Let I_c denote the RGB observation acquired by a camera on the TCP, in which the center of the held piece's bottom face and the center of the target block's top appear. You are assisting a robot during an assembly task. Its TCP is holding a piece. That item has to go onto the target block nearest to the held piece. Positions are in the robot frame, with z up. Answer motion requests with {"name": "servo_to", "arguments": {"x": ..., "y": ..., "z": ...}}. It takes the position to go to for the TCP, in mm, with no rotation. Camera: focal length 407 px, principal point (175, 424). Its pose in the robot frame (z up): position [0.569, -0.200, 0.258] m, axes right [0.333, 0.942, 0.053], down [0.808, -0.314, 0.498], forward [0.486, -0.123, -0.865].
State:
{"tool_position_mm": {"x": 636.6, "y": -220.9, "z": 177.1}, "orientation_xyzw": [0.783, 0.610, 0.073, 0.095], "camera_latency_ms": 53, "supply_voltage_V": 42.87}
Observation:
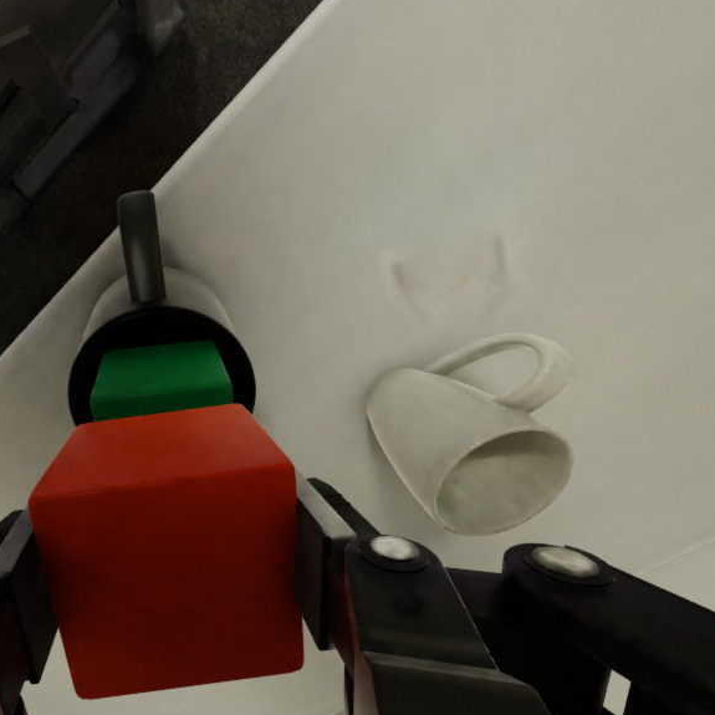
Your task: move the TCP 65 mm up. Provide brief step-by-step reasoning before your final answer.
Now at {"x": 636.6, "y": -220.9, "z": 177.1}
Move by {"x": 0.0, "y": 0.0, "z": 65.0}
x: 636.6 + 0.0 = 636.6
y: -220.9 + 0.0 = -220.9
z: 177.1 + 65.0 = 242.1
So: {"name": "servo_to", "arguments": {"x": 636.6, "y": -220.9, "z": 242.1}}

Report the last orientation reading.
[0.783, 0.610, 0.073, 0.095]
